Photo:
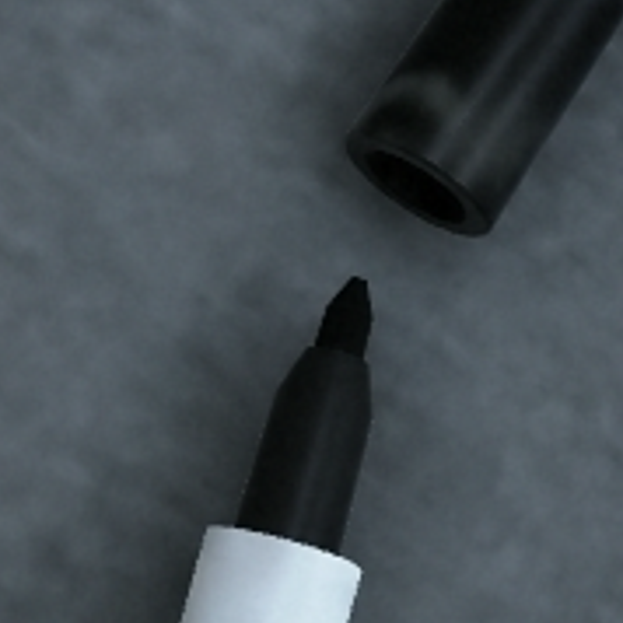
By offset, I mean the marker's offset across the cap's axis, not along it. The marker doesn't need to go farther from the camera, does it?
Yes, it does.

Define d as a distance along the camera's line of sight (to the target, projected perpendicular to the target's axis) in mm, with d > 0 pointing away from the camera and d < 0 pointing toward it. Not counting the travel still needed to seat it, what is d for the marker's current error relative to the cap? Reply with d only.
-1.9

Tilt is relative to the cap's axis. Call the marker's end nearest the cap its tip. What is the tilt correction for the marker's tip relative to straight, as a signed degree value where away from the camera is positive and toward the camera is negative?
-5°

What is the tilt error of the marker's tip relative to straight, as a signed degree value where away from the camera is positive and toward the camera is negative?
+5°

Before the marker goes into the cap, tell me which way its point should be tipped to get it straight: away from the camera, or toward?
Toward

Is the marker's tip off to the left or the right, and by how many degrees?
The left, 17°
